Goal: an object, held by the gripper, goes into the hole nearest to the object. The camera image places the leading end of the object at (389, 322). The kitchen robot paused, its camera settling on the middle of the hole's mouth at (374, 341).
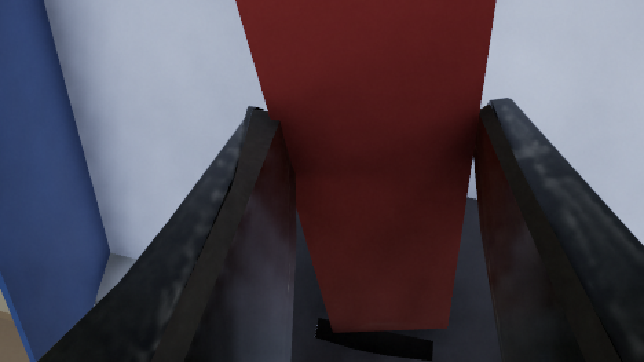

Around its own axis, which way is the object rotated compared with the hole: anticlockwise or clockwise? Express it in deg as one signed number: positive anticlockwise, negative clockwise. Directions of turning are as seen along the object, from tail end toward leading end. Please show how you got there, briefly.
Across its leading end, its midline runs from (333, 325) to (446, 320)
Matched to the hole, that would run from (333, 316) to (446, 329)
So it's rolled about 9° anticlockwise
Answer: +9
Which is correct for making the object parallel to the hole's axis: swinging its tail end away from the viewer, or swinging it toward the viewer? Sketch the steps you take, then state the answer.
Leading end at (389, 322)
50 mm back along its center line: (380, 229)
If it were straight, that would be at (434, 177)
The difference has a component of 55.4 px toward the viewer
At about 3.87 px/mm, that's 55.4 / 3.87 = 14.3 mm
Its tail end leans asin(14.3 / 50) = 17° that way, so its leading end points away from the viewer
Answer: away
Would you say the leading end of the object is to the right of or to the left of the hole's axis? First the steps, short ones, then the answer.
Leading end at (389, 322), hole at (374, 341)
Gap along the axis ≈ 8.5 mm
Pushed straight in, it lands at (383, 342)
Its miss has a component of 9.2 px to the right
Scale that way ≈ 4.07 px/mm
Offset = 9.2 / 4.07 = 2.3 mm
Answer: right
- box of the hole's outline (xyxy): [314, 318, 433, 361]
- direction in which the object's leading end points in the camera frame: [0.08, 0.59, 0.80]
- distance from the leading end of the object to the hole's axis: 2.3 mm
